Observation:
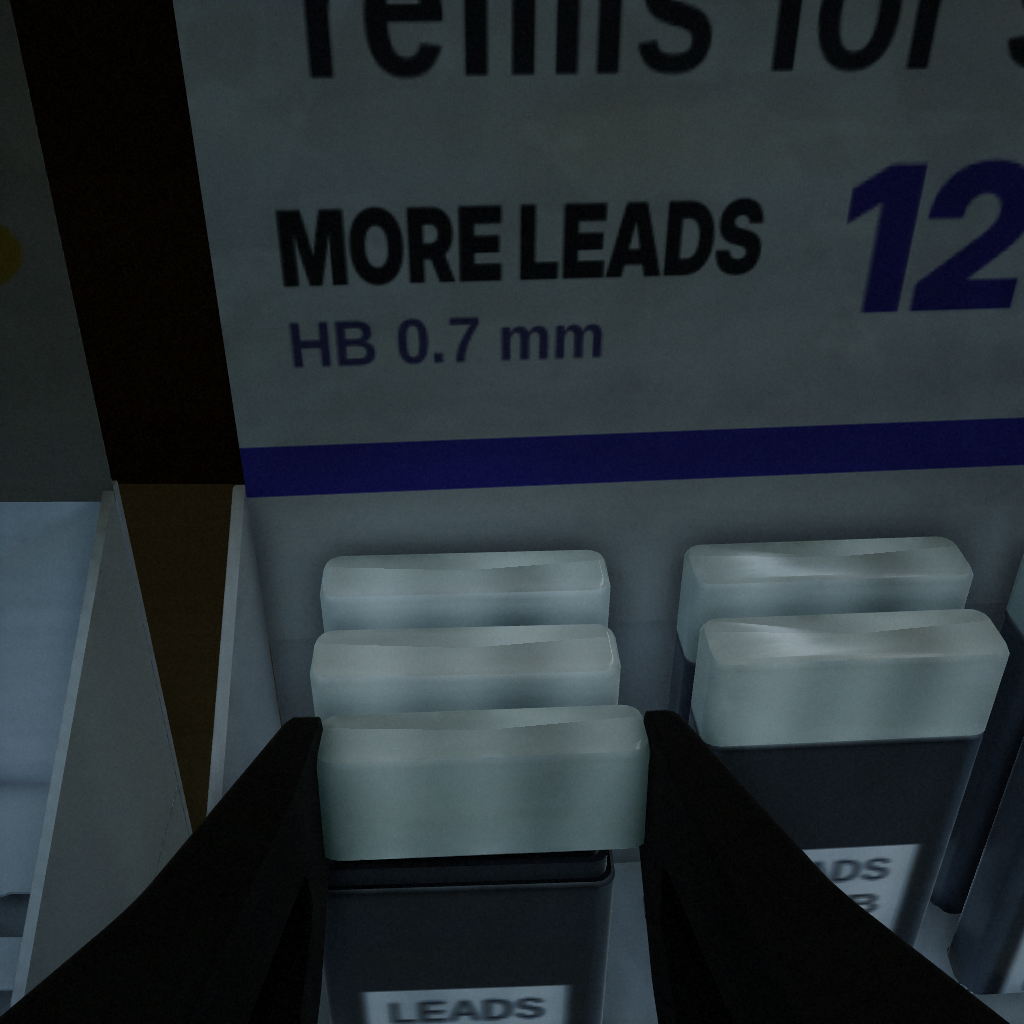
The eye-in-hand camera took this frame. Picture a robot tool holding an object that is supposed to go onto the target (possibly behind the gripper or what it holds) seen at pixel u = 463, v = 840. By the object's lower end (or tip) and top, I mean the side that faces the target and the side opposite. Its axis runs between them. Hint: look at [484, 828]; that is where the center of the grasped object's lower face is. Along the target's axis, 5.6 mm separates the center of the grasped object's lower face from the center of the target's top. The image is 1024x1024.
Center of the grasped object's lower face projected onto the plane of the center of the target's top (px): [484, 865]
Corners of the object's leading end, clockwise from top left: [328, 808], [636, 796], [649, 850], [320, 864]
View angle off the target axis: 40 degrees
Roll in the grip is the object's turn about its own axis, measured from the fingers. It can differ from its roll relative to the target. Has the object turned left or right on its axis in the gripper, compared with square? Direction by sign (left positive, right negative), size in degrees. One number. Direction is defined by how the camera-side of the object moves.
-1
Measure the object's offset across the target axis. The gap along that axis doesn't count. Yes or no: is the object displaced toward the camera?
Yes
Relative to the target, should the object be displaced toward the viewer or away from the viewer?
Away from the viewer
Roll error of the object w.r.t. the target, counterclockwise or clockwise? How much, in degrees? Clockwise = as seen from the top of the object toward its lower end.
0 degrees
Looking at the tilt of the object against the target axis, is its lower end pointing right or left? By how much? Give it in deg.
1 degree right
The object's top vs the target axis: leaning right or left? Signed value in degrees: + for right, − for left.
-1
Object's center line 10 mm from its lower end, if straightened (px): [484, 757]
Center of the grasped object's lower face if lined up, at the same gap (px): [462, 804]
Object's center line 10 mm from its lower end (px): [482, 747]
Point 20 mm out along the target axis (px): [460, 699]
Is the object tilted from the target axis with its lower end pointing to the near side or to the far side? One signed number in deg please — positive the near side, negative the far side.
+8
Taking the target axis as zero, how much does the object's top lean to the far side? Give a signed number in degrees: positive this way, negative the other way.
+8
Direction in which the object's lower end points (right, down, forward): [0.01, 0.91, 0.42]
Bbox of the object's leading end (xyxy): [320, 796, 649, 864]
